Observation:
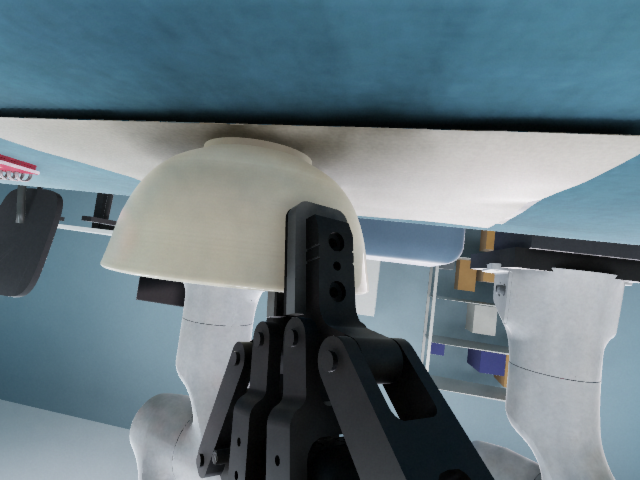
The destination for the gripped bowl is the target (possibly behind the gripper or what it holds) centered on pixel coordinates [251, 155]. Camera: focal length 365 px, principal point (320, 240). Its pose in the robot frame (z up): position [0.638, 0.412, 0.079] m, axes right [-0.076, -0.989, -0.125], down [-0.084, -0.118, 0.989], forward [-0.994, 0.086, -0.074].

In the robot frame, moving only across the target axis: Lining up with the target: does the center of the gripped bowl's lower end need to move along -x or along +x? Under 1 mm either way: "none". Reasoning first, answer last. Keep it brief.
Move right ≈ -3.8 mm, along [-0.29, -0.96, 0.00]
Move farther from the camera ≈ 4.8 mm, along [-0.96, 0.29, 0.00]
x: -3.8 × -0.29 + 4.8 × -0.96 = -3.5 mm
So: -x
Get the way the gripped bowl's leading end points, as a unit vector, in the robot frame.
[0.01, 0.01, -1.00]
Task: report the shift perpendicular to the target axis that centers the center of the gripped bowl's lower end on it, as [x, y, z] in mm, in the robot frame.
[-3.5, 5.0, 0.0]
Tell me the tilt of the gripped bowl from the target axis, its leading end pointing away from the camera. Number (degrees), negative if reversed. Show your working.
If it were straight, the gripped bowl would be seen about 74° from end-on
It's seen about 75° from end-on
Its rear end leans 75 - 74 = 1° farther from the camera, so its leading end points closer to the camera
So: -1
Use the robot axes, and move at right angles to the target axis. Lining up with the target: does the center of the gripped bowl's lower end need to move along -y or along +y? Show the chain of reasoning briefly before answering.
Move right ≈ -3.8 mm, along [-0.29, -0.96, 0.00]
Move farther from the camera ≈ 4.8 mm, along [-0.96, 0.29, 0.00]
y: -3.8 × -0.96 + 4.8 × 0.29 = 5.0 mm
So: +y
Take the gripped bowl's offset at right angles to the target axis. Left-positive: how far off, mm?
-3.8 mm
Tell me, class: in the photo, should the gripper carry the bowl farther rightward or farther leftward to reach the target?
It should carry it farther leftward.
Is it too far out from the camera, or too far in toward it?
Too far in toward the camera, 4.8 mm.
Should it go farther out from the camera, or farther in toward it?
Farther out from the camera, 4.8 mm.
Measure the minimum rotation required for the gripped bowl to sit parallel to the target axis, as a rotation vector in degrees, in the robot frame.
[-1, 1, 0]
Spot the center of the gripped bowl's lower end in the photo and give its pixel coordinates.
(259, 156)
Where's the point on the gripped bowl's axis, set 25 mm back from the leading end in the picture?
(252, 207)
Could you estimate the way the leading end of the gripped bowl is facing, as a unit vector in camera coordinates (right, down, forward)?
[0.11, -0.99, 0.06]
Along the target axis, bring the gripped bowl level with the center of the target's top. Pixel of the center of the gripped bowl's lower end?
(259, 153)
